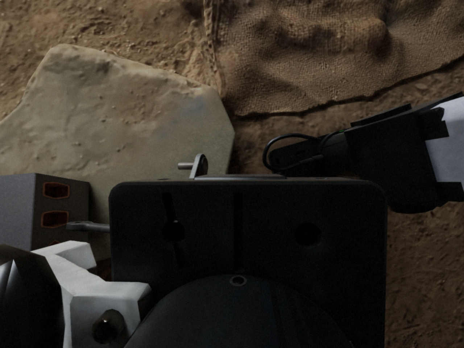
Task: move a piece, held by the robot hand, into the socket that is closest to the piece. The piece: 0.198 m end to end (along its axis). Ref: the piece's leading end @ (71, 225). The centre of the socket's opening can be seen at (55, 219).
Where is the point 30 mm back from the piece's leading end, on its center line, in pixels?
(100, 226)
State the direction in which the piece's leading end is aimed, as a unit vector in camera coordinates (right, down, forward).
[-0.99, -0.01, 0.17]
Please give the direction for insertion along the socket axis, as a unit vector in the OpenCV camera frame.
[-0.99, 0.09, -0.08]
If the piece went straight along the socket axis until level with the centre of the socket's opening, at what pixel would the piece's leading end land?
(58, 226)
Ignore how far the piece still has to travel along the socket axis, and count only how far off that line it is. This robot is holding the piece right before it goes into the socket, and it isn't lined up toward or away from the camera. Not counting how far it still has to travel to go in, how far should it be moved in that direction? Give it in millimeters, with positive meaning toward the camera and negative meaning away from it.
+3.4 mm
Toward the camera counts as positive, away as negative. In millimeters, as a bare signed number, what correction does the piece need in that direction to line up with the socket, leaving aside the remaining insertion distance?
3.4
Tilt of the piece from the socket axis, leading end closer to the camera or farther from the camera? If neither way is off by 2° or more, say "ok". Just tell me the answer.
farther
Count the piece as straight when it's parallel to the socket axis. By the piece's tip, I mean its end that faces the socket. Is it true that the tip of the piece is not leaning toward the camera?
Yes
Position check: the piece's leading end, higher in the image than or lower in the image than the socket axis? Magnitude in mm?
lower, 6.8 mm
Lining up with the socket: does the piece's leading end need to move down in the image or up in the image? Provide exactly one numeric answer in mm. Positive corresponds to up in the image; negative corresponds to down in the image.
+6.8
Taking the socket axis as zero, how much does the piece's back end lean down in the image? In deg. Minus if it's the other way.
+8
